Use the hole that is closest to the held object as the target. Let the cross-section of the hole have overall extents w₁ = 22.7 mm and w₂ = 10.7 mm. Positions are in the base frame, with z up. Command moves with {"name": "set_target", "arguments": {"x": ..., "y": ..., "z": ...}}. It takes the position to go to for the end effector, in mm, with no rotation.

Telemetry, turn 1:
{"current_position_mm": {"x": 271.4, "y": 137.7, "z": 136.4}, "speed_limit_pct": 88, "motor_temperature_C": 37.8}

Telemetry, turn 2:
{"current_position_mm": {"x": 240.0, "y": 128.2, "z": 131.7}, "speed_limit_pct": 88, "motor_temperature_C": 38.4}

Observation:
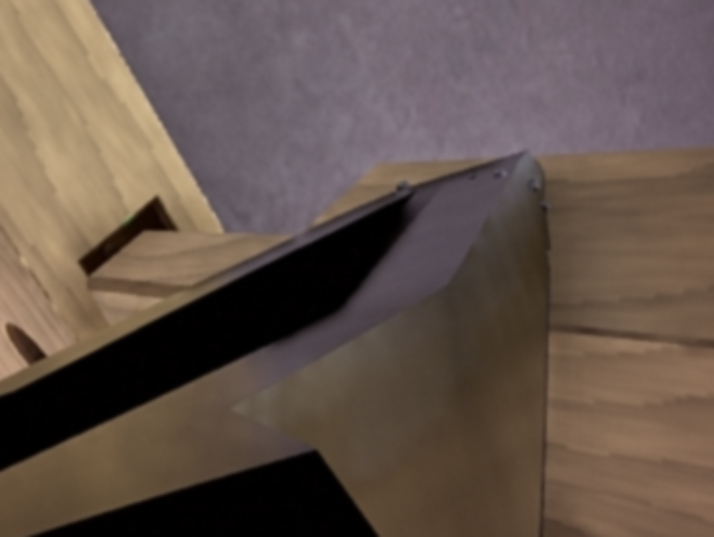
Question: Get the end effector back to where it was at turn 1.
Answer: {"name": "set_target", "arguments": {"x": 271.4, "y": 137.7, "z": 136.4}}
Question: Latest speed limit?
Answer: 88%
